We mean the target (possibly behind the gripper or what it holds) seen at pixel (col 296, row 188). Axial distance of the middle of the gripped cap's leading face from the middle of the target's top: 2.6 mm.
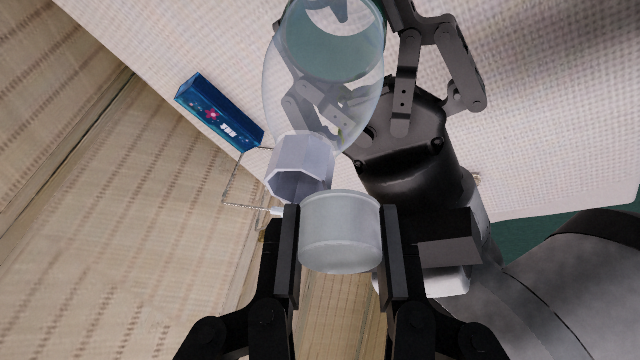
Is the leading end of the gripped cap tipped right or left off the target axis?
left
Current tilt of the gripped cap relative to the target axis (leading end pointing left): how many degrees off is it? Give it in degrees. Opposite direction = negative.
7
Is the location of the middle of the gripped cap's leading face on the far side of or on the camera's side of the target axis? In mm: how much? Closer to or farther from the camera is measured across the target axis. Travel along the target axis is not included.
far side, 6.5 mm
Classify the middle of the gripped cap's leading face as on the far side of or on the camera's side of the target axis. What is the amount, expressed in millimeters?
far side, 6.5 mm
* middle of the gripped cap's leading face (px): (339, 210)
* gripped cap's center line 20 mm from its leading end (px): (339, 257)
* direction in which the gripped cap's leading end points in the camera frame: [0.03, -0.82, 0.56]
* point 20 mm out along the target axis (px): (286, 233)
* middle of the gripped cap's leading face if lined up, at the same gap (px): (295, 194)
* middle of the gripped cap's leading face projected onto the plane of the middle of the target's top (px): (340, 205)
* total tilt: 7 degrees
